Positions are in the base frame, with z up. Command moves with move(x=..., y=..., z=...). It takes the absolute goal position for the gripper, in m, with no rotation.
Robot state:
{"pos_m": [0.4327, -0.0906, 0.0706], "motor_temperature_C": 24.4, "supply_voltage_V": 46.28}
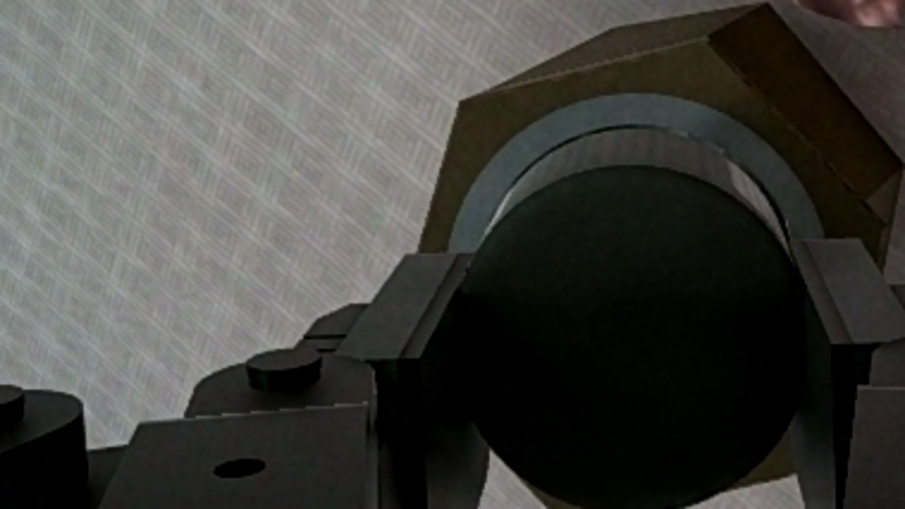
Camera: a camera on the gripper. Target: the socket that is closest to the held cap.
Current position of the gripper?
[0.4327, -0.0906, 0.0706]
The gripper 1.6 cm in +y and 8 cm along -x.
move(x=0.3527, y=-0.0746, z=0.0706)
